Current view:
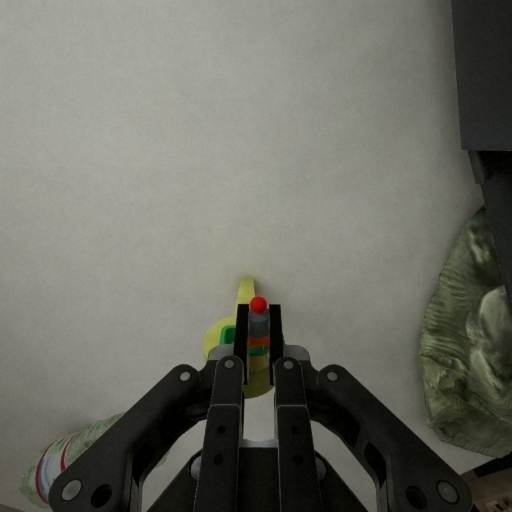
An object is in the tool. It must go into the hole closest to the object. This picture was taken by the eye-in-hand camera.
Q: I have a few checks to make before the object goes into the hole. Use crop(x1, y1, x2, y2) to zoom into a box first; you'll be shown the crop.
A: crop(190, 250, 320, 380)
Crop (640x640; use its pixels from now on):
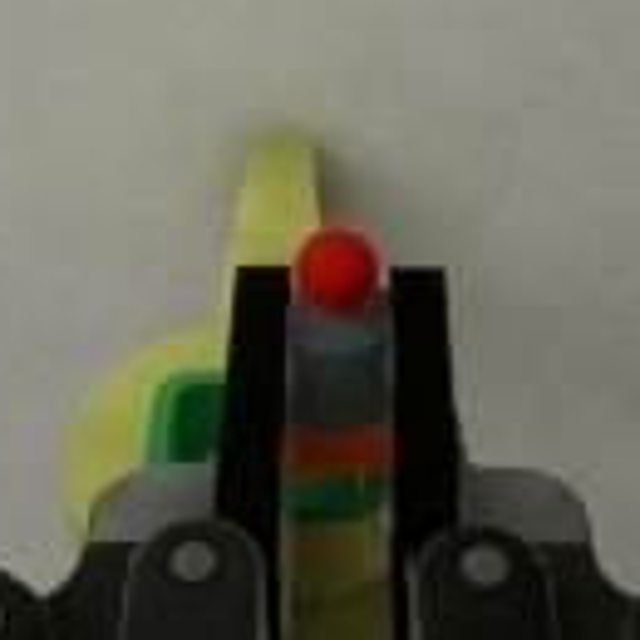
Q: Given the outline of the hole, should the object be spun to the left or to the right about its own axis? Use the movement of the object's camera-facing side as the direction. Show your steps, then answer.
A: Across its leading end, its midline runs from [264, 437] to [411, 426]
Matched to the hole, that would run from [264, 432] to [411, 431]
So it's rolled about 5° to the right
Final answer: left
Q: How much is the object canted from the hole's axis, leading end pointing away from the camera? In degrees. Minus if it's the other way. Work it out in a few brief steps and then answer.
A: If it were straight, the object would be seen about 47° from end-on
It's seen about 43° from end-on
Its back end leans 47 - 43 = 4° nearer to the camera, so its leading end points further from the camera
Final answer: 4
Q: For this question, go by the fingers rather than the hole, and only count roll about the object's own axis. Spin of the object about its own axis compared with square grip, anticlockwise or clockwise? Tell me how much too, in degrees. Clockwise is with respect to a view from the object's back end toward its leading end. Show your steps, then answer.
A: Across its leading end, its midline runs from [264, 437] to [411, 426]
Square in the fingers, that would run from [264, 432] to [411, 432]
So it's rolled about 6° anticlockwise
Final answer: anticlockwise, 6°
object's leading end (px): [337, 432]
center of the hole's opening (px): [265, 441]
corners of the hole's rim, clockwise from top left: [175, 382], [361, 382], [365, 508], [158, 507]
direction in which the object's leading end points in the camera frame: [0.01, 0.86, 0.52]
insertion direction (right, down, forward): [0.00, 0.89, 0.46]
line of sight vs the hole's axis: 47°
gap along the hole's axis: 2.2 mm
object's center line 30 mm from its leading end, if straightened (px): [339, 230]
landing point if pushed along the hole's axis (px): [337, 445]
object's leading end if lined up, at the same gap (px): [265, 428]
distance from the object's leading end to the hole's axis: 9.0 mm
